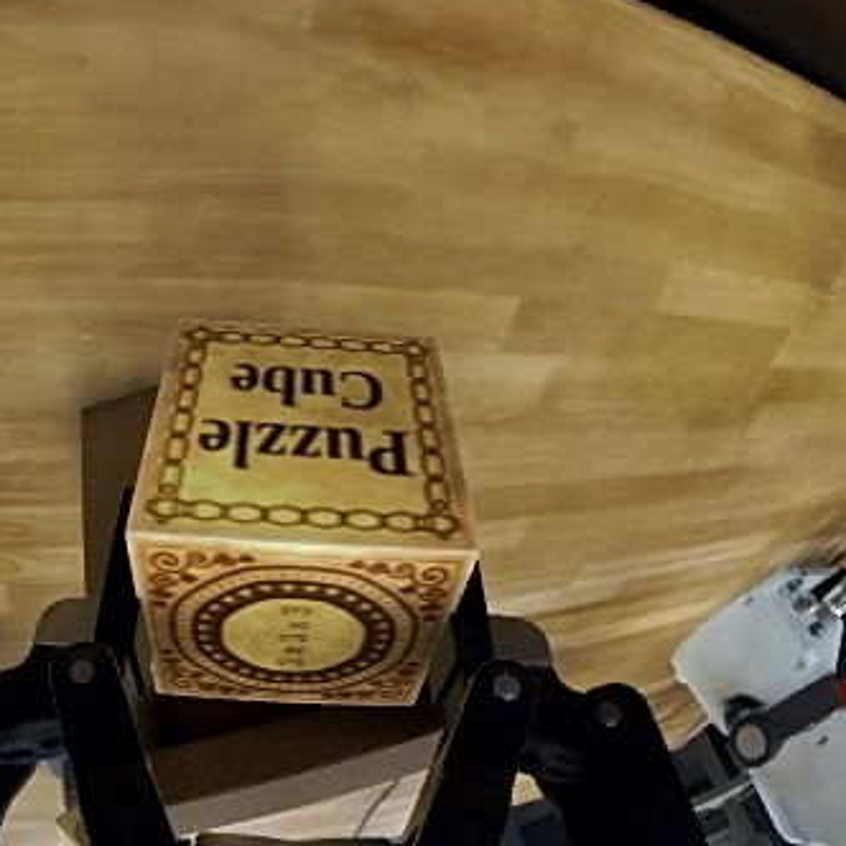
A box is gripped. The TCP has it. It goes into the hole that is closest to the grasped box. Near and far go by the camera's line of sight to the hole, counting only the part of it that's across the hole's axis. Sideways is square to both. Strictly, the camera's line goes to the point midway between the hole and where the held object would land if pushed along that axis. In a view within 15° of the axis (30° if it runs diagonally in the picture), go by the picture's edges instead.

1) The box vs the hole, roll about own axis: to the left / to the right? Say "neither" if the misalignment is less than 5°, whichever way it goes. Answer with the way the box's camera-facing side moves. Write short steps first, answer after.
Across its leading end, its midline runs from (171, 584) to (404, 597)
Matched to the hole, that would run from (171, 608) to (399, 575)
So it's rolled about 14° to the left
=> left
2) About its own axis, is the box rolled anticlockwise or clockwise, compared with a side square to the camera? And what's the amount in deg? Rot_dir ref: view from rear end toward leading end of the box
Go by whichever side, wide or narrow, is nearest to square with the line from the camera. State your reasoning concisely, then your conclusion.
Across its leading end, its midline runs from (171, 584) to (404, 597)
Square to the camera, that would run from (172, 579) to (404, 603)
So it's rolled about 3° anticlockwise
=> anticlockwise, 3°
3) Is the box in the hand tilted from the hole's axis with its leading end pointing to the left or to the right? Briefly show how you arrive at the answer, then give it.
Leading end at (288, 592)
50 mm back along its center line: (303, 447)
If it were straight, that would be at (233, 461)
The difference has a component of 68.3 px to the right
At about 5.15 px/mm, that's 68.3 / 5.15 = 13.3 mm
Its rear end leans asin(13.3 / 50) = 15° that way, so its leading end points to the left
=> left
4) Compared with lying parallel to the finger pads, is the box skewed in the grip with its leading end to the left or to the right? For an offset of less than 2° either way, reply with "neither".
neither
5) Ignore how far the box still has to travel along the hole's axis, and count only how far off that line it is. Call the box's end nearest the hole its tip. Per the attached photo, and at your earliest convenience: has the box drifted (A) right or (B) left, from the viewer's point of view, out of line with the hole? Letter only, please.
A
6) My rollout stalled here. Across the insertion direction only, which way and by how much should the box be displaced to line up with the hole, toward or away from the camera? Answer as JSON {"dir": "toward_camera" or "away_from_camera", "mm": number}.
{"dir": "away_from_camera", "mm": 7.5}
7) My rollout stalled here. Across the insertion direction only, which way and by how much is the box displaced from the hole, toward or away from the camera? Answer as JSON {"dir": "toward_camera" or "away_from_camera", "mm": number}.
{"dir": "toward_camera", "mm": 7.5}
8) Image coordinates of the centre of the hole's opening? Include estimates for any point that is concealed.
(234, 617)
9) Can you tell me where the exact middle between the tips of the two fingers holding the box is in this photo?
(295, 510)
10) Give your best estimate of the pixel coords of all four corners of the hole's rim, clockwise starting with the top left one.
(119, 555), (315, 496), (379, 689), (141, 754)
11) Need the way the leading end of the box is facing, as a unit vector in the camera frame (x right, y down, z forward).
[-0.09, 0.74, 0.67]
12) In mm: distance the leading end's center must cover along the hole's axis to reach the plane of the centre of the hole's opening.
11.2 mm
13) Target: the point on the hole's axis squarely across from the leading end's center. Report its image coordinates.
(222, 596)
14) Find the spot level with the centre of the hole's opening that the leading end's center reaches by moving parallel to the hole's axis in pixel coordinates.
(297, 614)
